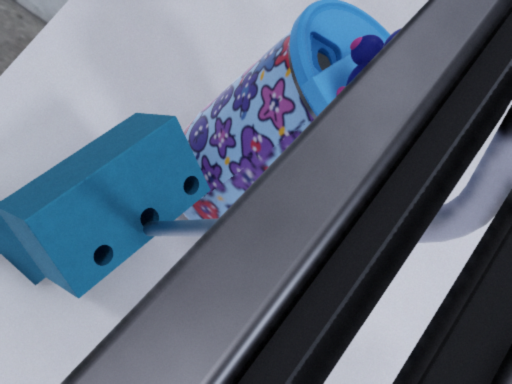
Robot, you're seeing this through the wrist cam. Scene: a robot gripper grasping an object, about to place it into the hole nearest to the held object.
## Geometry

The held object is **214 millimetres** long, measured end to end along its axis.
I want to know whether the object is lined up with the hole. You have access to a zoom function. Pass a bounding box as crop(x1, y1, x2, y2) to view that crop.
crop(110, 180, 210, 280)
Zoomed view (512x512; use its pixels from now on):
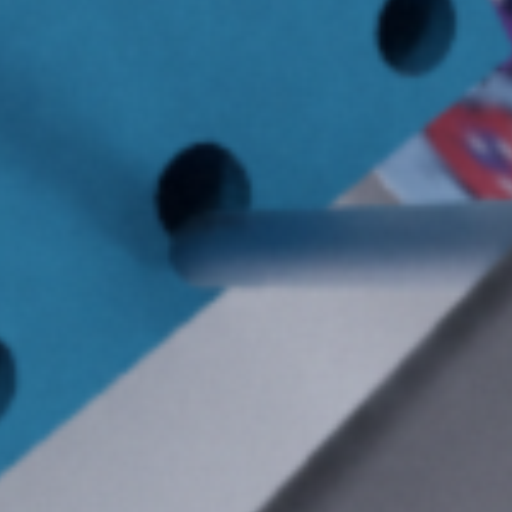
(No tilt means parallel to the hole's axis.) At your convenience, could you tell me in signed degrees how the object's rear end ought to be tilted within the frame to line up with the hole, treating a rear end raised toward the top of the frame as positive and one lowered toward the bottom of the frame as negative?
-8°
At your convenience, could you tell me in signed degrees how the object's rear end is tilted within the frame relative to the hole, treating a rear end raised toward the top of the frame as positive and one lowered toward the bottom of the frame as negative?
+8°
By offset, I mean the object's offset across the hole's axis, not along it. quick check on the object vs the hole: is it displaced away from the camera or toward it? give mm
toward the camera, 1.6 mm
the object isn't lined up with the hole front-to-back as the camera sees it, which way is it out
forward, toward the camera
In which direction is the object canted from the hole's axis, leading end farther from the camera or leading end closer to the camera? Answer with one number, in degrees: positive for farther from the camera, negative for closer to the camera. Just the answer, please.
+19
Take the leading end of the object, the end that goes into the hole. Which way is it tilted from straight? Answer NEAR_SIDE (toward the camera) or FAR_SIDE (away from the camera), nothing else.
FAR_SIDE
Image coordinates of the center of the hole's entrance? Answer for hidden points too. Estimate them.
(203, 197)
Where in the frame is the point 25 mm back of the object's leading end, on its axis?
(310, 239)
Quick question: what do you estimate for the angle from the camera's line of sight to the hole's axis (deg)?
34
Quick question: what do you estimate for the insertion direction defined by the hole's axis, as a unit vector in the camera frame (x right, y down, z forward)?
[-0.68, -0.15, 0.72]
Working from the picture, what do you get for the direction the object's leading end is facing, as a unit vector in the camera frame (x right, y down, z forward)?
[-0.48, 0.09, 0.88]
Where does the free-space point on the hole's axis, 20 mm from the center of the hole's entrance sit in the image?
(344, 244)
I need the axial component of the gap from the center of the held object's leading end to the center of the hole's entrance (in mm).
5.1
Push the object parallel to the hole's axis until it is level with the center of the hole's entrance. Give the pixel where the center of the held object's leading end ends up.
(170, 238)
